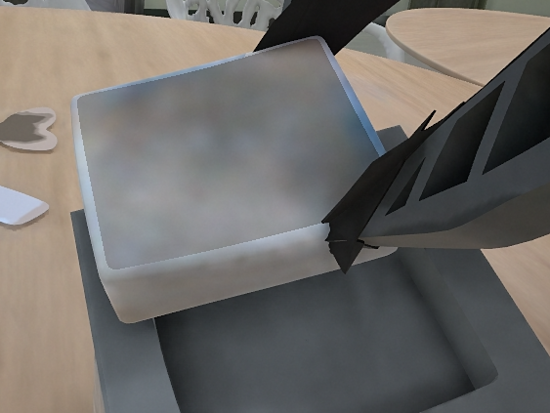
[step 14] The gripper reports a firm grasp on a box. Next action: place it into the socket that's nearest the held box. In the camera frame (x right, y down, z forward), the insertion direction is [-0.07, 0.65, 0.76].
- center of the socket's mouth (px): (311, 314)

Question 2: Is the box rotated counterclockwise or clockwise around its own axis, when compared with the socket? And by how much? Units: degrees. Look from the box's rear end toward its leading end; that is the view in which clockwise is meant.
clockwise, 4°

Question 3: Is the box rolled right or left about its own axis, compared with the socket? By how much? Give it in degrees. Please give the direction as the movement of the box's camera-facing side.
left, 4°
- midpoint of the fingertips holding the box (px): (276, 171)
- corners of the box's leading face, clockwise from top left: (93, 157), (323, 102), (399, 254), (114, 339)

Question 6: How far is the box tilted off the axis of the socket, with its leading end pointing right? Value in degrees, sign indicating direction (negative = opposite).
5

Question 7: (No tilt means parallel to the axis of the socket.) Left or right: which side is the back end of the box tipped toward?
Left

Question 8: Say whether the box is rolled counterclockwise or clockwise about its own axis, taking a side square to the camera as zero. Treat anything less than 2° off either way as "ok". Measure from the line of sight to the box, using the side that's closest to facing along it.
counterclockwise
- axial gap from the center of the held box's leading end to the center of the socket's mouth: 0.005 m
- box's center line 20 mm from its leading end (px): (226, 147)
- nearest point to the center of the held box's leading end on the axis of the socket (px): (313, 303)

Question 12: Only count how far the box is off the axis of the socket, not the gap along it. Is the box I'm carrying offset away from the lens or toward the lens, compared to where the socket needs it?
It's offset away from the lens.

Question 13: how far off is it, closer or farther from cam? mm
farther, 25 mm

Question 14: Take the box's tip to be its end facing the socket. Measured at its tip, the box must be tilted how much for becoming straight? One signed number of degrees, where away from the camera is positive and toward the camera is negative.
+2°

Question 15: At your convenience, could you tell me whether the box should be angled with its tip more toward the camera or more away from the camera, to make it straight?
Away
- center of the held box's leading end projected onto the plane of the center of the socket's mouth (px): (235, 214)
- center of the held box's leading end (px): (235, 202)
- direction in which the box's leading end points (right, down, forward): [0.02, 0.68, 0.73]
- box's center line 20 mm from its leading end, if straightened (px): (233, 149)
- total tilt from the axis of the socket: 5°
